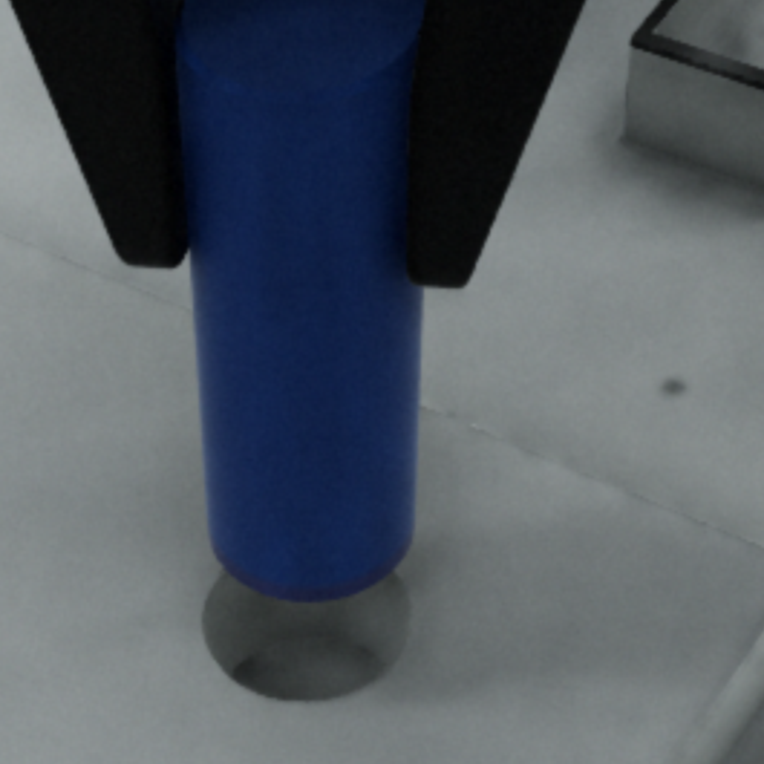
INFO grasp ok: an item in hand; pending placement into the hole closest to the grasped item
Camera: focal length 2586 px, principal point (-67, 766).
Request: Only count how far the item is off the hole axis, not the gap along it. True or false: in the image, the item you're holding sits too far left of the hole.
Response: False
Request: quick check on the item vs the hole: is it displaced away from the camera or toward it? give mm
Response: toward the camera, 1 mm
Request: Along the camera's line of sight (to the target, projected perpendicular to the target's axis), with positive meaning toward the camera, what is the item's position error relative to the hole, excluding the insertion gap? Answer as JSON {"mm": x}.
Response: {"mm": 1}
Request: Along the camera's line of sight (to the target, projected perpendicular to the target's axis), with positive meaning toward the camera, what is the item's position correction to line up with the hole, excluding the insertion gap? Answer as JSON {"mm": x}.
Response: {"mm": -1}
